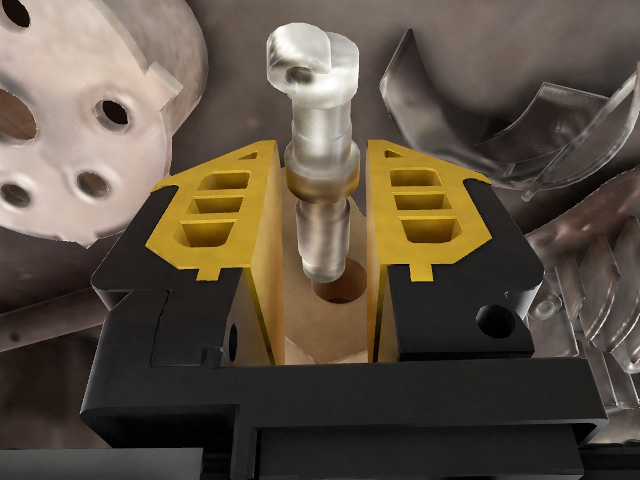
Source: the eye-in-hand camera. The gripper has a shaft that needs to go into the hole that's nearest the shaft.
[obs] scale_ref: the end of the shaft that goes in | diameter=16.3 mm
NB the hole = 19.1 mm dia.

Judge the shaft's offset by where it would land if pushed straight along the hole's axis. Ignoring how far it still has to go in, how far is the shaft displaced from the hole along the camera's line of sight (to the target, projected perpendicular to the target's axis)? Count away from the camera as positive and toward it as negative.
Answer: +3.0 mm
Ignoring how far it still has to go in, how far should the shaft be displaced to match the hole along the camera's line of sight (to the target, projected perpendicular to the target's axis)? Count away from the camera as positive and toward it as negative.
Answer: -3.0 mm
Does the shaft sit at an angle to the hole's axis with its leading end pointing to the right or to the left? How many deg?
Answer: left, 0.3 degrees
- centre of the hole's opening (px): (339, 279)
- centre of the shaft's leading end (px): (323, 266)
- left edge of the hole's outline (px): (310, 279)
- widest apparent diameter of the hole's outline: 57 px
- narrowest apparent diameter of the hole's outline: 47 px
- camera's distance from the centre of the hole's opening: 18.3 cm
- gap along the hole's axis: 3.0 mm
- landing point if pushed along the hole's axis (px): (324, 272)
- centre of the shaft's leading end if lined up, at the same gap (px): (339, 274)
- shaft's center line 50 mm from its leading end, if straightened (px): (321, 154)
